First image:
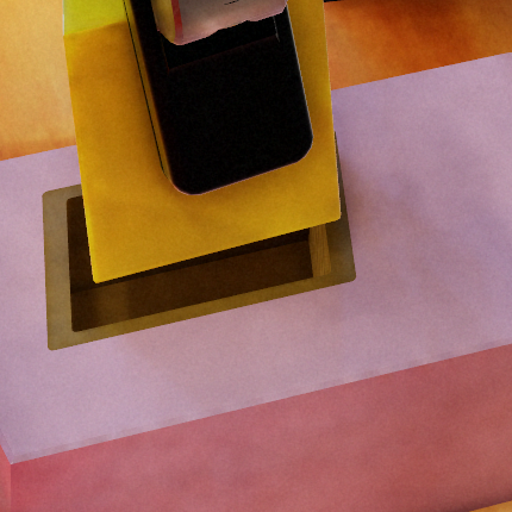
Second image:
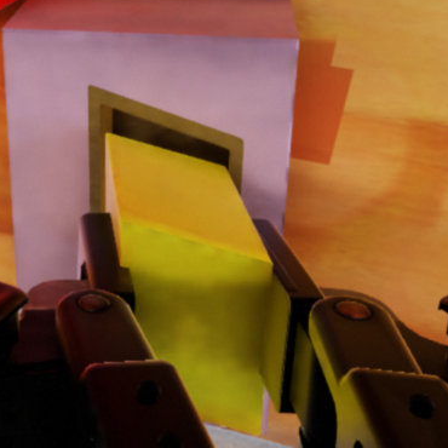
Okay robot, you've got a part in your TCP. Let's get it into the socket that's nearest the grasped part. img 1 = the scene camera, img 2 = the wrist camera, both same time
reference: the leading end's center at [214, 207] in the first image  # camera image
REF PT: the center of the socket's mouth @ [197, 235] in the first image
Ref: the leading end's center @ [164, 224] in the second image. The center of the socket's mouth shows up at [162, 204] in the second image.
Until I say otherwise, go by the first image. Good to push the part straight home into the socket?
No. Swing the part's rear end 7° to the right and 11° toward the viewer, pivoting on its leading end. Shift the part 2.4 mm to the left and 1.8 mm toward the viewer. Then push it straight in.
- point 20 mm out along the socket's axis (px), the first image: [200, 128]
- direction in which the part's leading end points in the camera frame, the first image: [0.09, 0.86, 0.50]
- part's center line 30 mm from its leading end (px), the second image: [185, 302]
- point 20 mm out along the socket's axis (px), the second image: [154, 252]
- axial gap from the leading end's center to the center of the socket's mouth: 4.0 mm
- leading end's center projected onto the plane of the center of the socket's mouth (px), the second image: [165, 215]
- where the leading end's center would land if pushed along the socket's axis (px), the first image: [214, 228]
